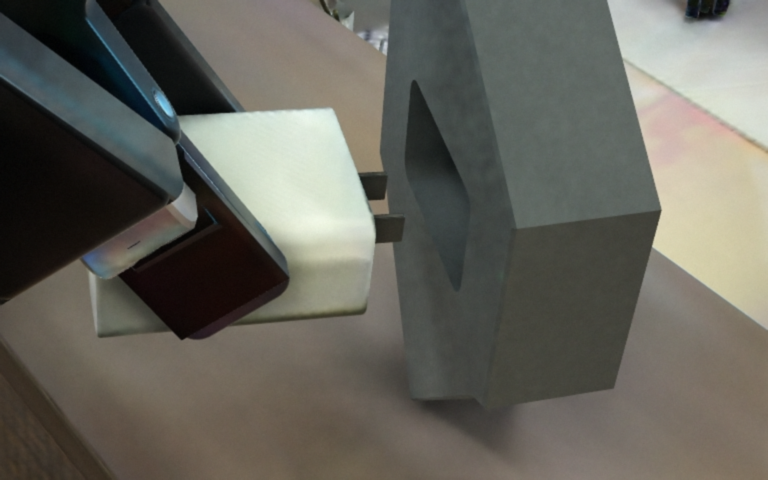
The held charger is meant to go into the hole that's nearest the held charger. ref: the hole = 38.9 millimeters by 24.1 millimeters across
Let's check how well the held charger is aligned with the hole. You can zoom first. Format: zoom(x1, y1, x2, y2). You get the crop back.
zoom(120, 0, 550, 430)
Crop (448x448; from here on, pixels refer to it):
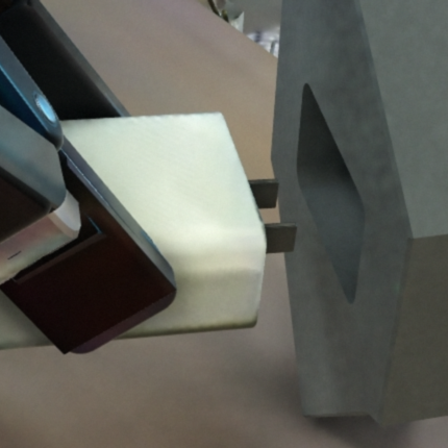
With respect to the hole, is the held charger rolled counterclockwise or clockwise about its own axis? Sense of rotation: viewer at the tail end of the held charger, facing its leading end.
Counterclockwise
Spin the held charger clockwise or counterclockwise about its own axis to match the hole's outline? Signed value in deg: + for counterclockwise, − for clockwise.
-2
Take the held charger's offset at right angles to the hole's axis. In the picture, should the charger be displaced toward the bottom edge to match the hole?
No
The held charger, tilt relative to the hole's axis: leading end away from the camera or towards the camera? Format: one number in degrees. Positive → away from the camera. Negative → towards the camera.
2
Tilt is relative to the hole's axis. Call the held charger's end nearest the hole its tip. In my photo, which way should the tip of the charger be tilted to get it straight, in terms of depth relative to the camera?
Toward the camera
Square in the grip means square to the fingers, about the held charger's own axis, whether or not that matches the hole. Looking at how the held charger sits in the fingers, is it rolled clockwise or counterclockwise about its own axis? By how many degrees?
1 degree clockwise
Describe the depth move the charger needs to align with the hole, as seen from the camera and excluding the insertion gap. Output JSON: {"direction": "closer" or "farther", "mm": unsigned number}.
{"direction": "closer", "mm": 2}
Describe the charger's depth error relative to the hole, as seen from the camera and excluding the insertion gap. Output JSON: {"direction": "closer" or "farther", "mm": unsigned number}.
{"direction": "farther", "mm": 2}
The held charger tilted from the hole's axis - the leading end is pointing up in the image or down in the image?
Down
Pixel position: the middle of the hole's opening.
(327, 191)
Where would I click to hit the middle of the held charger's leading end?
(285, 214)
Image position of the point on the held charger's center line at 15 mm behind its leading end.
(204, 220)
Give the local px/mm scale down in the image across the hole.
5.6
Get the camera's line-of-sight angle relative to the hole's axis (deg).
75
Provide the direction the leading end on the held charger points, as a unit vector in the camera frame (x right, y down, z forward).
[0.96, -0.08, 0.25]
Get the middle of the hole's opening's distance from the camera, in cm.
24.7 cm
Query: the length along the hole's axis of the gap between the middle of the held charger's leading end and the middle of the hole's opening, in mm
8
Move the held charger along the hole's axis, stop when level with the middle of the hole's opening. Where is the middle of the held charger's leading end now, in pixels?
(327, 209)
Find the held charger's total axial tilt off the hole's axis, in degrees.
3
